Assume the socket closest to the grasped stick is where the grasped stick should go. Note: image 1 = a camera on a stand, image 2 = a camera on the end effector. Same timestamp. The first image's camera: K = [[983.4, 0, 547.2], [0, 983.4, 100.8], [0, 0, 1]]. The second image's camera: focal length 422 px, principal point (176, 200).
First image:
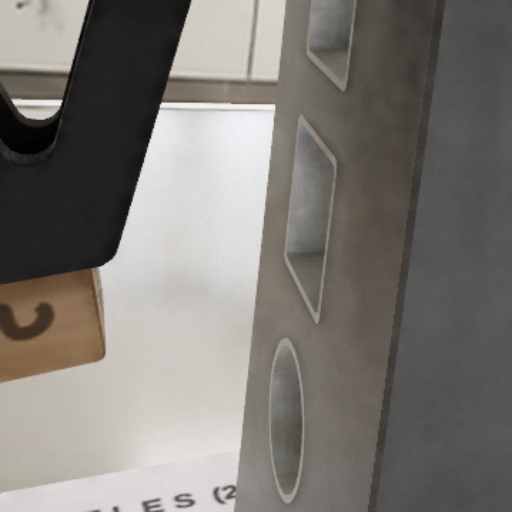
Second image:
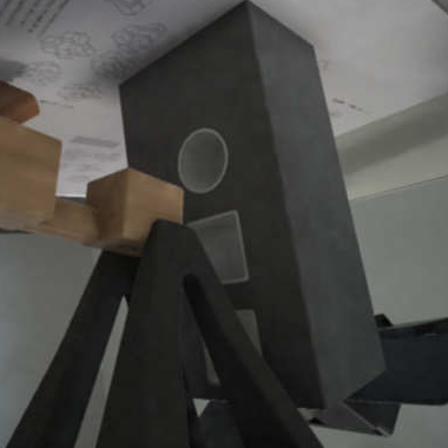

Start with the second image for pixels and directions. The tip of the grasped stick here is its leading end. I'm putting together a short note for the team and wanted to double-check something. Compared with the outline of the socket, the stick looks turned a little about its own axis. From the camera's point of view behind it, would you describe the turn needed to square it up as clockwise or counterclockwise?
Counterclockwise
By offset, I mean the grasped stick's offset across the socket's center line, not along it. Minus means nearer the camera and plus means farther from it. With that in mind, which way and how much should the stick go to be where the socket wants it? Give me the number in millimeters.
+1 mm
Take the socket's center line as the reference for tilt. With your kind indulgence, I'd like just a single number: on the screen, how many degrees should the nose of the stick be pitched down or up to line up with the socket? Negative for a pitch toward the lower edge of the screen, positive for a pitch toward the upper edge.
+11.2°
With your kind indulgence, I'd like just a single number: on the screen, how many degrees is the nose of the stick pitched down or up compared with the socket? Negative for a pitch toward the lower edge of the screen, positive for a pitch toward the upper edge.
-11.2°
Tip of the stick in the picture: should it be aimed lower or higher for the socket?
higher
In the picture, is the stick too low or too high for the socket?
It's too high in the picture.
